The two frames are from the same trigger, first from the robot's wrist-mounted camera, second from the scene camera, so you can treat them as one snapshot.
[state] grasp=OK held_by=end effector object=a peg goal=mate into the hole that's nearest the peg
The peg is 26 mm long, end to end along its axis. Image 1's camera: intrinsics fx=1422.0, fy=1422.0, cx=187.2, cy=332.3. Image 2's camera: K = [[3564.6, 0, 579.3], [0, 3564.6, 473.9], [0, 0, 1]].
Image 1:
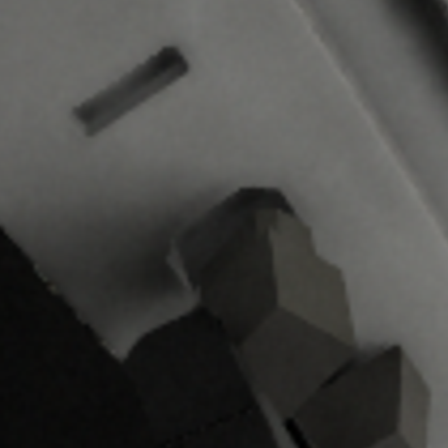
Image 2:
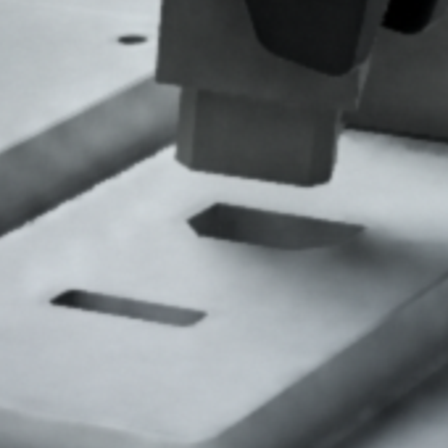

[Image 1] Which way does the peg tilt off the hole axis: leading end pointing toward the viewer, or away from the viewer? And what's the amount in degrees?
Toward, 1 degree
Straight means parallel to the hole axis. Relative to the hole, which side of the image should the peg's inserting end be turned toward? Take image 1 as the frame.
Left
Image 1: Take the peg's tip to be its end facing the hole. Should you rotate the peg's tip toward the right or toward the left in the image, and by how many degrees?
Toward the left, 9°
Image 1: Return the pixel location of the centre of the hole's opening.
[227, 233]
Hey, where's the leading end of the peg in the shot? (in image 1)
[250, 254]
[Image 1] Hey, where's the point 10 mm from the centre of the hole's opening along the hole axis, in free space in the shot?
[242, 272]
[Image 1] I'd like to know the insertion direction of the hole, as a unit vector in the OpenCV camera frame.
[-0.18, -0.58, 0.79]
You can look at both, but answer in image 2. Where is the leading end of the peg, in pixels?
[254, 164]
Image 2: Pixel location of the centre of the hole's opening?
[269, 228]
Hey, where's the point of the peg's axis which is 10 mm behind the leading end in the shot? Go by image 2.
[263, 76]
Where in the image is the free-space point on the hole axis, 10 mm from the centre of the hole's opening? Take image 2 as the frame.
[265, 138]
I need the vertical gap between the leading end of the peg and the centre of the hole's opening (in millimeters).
6.8 mm
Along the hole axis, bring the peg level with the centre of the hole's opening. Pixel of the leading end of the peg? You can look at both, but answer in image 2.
[257, 224]
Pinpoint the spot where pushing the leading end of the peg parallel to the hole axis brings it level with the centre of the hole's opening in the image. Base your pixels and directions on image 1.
[239, 229]
